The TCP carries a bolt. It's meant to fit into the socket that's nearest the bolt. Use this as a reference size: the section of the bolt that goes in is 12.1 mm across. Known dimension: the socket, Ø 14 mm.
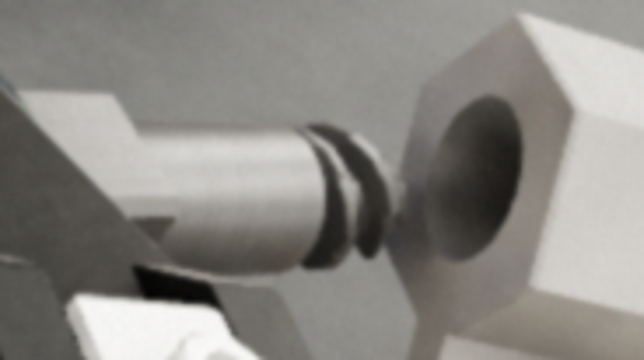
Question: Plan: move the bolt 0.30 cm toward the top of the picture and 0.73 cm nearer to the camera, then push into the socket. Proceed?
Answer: Not yet. Tilt the bolt's rear end 10 degrees toward the top of the picture and 21 degrees further from the camera, pivoting on its leading end. Then make that move, and push it straight in.
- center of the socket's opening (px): (472, 178)
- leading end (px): (397, 195)
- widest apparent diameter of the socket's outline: 171 px
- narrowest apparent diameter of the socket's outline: 90 px
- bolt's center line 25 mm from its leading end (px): (181, 200)
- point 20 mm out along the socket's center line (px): (258, 120)
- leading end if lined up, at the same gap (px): (449, 172)
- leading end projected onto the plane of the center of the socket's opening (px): (419, 201)
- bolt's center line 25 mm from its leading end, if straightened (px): (128, 125)
